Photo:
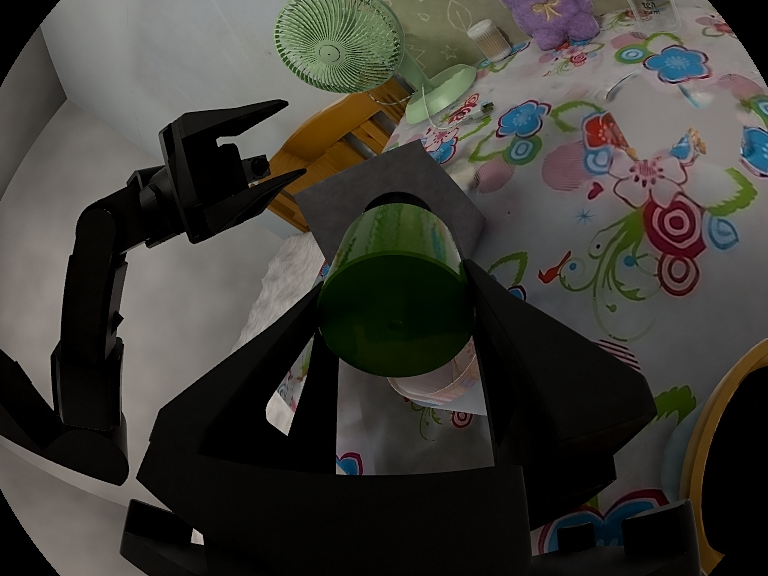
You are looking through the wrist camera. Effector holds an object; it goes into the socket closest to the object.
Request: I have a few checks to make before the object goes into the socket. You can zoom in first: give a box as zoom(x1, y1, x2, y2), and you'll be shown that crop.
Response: zoom(240, 90, 500, 350)
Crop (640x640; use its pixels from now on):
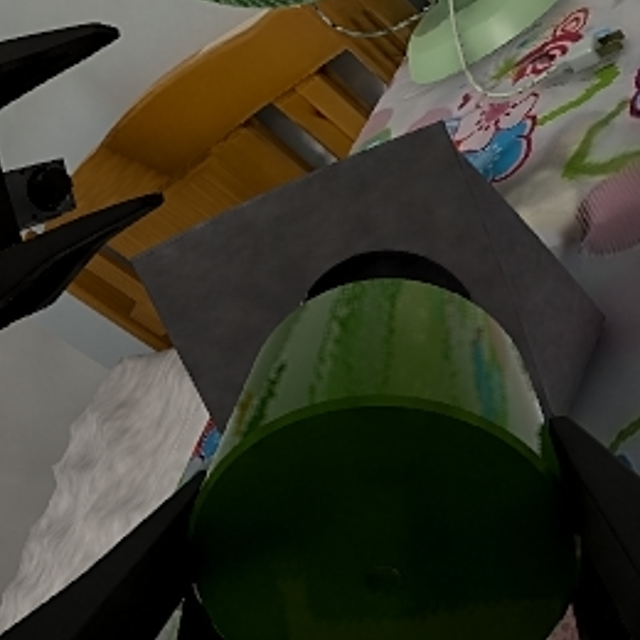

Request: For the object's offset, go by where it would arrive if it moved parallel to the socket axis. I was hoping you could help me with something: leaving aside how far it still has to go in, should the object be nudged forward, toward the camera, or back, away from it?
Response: back

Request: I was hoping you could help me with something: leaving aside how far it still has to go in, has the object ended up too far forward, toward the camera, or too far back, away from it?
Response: forward

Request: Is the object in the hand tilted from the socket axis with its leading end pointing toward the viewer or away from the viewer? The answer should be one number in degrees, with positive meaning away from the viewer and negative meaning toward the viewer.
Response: -5

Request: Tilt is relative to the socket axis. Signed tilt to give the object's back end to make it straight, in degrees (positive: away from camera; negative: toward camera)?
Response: -5°

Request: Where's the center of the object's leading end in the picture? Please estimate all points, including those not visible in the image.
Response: [389, 418]

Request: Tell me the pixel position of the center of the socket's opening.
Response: [388, 344]

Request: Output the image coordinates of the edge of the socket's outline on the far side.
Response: [386, 433]

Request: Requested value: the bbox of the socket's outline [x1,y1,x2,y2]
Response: [293, 250, 484, 433]

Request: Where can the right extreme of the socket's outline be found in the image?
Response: [484, 347]

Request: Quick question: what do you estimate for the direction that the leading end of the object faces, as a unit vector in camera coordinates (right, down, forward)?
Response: [0.06, -0.54, 0.84]

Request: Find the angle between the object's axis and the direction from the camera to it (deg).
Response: 27 degrees

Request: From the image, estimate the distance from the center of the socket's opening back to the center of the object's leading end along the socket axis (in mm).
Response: 71.3 mm

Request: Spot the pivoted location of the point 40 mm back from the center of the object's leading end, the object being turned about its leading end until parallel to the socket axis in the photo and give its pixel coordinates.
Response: [387, 531]

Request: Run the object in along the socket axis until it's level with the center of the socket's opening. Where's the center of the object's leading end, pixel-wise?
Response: [390, 321]

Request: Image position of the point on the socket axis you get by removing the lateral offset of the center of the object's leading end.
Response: [385, 452]
